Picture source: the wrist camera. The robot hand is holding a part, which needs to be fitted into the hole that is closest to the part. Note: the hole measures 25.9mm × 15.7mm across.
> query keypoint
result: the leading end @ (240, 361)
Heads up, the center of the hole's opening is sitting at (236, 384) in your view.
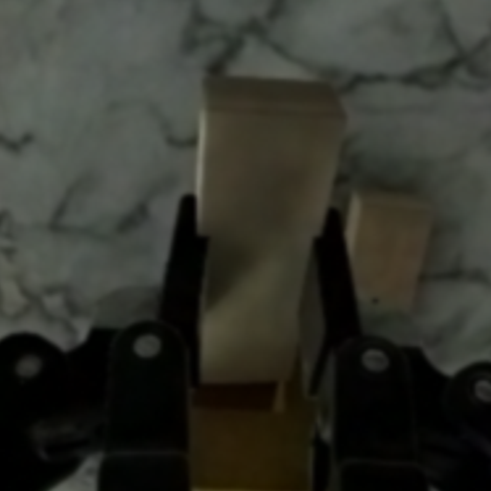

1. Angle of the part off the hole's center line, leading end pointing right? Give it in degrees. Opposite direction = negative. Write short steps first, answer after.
Leading end at (240, 361)
50 mm back along its center line: (258, 206)
If it were straight, that would be at (260, 213)
The difference has a component of 3.1 px left
At about 4.96 px/mm, that's 3.1 / 4.96 = 0.6 mm
Its tail end leans asin(0.6 / 50) = 1° that way, so its leading end points right
=> 1

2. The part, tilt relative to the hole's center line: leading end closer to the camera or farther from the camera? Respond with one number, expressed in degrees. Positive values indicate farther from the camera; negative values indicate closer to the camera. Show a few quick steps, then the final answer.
Leading end at (240, 361)
50 mm back along its center line: (258, 206)
If it were straight, that would be at (260, 213)
The difference has a component of 6.8 px farther from the camera
At about 3.1 px/mm, that's 6.8 / 3.1 = 2.2 mm
Its tail end leans asin(2.2 / 50) = 3° that way, so its leading end points closer to the camera
=> -3

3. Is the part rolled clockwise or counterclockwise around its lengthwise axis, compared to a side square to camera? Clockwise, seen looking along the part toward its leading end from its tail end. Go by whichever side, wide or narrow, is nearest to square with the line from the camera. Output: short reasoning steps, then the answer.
Across its leading end, its midline runs from (193, 362) to (286, 360)
Square to the camera, that would run from (193, 356) to (287, 366)
So it's rolled about 10° counterclockwise
=> counterclockwise

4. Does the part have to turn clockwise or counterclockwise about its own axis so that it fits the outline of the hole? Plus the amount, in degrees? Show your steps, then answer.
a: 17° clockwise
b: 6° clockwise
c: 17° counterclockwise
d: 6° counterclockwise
Across its leading end, its midline runs from (193, 362) to (286, 360)
Matched to the hole, that would run from (193, 358) to (287, 363)
So it's rolled about 6° counterclockwise
=> b

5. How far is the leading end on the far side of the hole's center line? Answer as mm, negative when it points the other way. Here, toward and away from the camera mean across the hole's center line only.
3.0

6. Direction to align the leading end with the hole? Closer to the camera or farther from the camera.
closer

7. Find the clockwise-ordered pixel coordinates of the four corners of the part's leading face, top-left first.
(192, 341), (282, 339), (290, 382), (194, 385)

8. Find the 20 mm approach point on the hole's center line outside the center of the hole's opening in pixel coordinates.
(242, 339)

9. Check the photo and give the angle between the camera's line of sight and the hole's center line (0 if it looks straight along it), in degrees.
34°

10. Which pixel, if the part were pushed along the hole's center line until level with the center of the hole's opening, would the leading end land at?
(238, 375)
